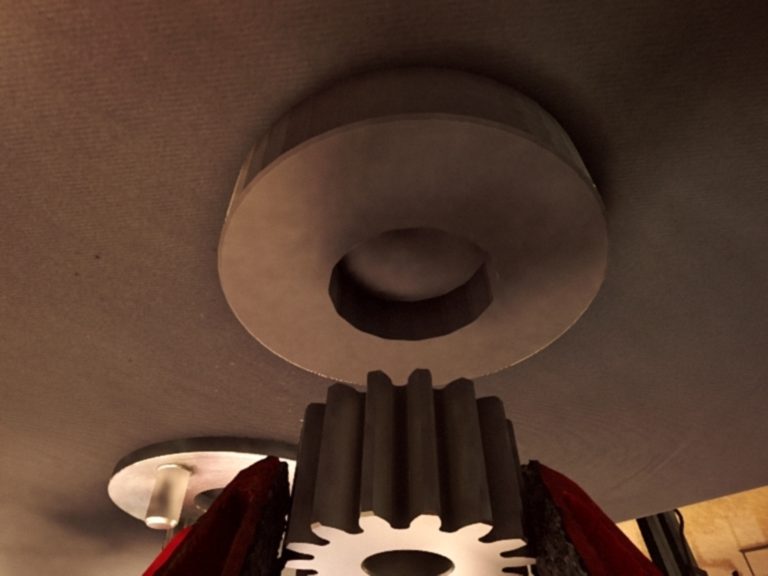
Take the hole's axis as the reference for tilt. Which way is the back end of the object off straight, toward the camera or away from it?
Toward the camera, by 5°.
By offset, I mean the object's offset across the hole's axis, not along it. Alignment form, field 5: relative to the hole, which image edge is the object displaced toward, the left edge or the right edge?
Left edge
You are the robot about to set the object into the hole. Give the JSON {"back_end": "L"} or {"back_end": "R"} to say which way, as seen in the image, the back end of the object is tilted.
{"back_end": "L"}
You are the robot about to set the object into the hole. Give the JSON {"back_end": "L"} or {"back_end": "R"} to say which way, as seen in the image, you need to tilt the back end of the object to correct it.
{"back_end": "R"}
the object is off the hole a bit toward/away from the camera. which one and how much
toward, 1.3 mm
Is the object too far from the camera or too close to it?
Too close to the camera, by 1.3 mm.
